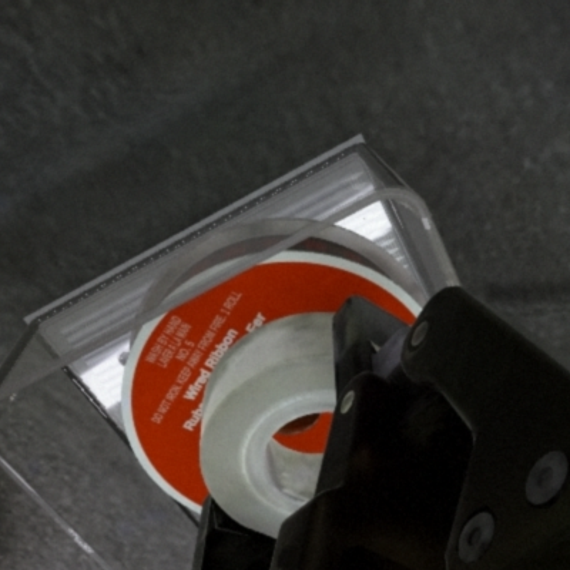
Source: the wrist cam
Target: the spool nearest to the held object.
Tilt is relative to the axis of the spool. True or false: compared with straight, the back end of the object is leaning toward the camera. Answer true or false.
false
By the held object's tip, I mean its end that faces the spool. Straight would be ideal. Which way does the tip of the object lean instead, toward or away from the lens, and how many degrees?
Toward the lens, 2°
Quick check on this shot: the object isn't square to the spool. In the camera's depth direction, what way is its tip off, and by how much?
Toward the camera, 2°
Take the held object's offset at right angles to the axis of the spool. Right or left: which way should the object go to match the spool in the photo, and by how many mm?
Left, 9 mm
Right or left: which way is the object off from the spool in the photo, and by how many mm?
Right, 9 mm
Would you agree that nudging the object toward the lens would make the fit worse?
Yes
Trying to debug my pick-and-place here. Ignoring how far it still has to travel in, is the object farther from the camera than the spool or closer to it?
Closer
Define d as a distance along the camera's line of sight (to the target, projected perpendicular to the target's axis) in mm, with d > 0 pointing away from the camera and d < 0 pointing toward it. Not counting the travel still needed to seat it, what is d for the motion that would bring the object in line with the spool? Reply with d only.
28
